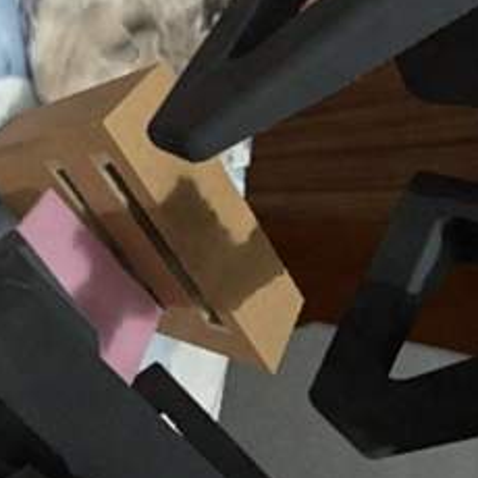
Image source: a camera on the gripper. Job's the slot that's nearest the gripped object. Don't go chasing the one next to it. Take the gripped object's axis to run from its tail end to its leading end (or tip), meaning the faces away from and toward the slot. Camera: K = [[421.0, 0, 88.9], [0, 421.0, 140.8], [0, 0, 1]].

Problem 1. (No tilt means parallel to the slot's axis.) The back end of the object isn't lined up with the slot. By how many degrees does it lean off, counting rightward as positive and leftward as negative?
+6.3°
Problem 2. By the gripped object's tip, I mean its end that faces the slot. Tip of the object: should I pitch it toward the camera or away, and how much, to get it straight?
Toward, 4.9°
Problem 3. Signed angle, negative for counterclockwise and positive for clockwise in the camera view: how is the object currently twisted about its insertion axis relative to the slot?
-5.6°
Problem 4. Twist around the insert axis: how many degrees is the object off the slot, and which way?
5.6°, counterclockwise
